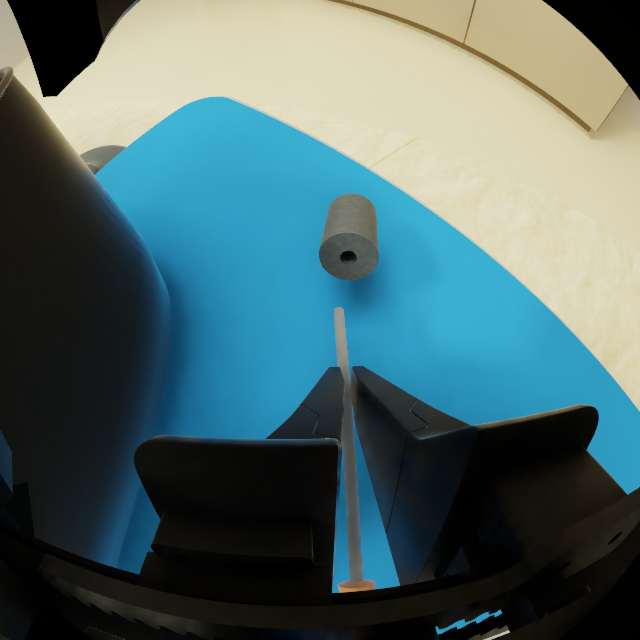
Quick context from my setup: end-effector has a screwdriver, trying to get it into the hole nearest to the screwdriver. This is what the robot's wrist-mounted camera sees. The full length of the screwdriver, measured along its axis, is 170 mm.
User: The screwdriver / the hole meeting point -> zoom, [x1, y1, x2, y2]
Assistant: [270, 190, 440, 360]
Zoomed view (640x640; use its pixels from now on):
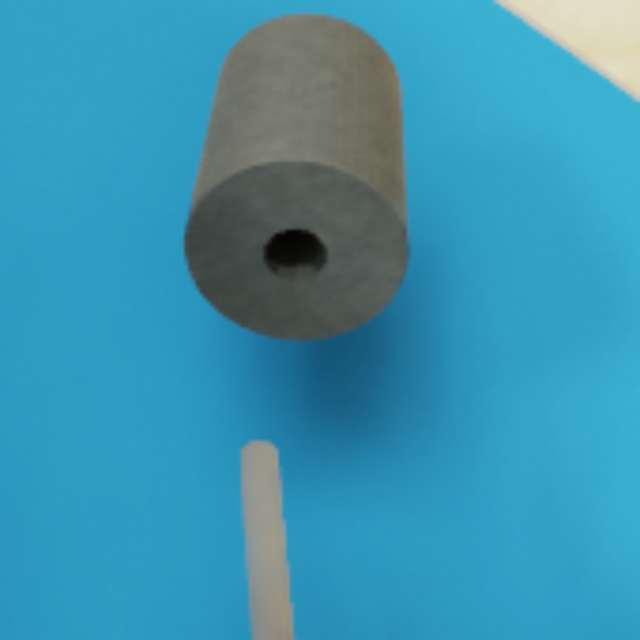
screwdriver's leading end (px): (257, 449)
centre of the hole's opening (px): (295, 255)
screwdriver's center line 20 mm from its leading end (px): (271, 611)
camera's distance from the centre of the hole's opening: 14.7 cm
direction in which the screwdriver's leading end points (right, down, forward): [-0.04, -0.84, 0.54]
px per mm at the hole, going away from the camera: 6.7
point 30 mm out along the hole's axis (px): (280, 425)
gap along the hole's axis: 25.3 mm
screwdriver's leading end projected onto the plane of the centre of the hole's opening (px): (273, 307)

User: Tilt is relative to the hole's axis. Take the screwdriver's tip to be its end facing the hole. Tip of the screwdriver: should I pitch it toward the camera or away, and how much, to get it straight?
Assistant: Away, 10°

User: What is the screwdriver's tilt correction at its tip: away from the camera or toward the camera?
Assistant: The tip needs 10° away from the camera.

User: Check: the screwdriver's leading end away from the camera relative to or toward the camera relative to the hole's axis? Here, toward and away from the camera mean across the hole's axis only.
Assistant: away

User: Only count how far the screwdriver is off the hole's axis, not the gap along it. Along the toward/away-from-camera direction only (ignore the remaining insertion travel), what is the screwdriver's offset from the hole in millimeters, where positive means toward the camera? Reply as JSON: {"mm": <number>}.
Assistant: {"mm": -8.4}

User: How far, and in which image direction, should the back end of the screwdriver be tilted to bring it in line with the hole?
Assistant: 9° to the left

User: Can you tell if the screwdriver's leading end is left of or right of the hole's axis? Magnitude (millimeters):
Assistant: left, 2.1 mm

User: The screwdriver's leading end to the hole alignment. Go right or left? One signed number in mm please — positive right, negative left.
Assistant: 2.1
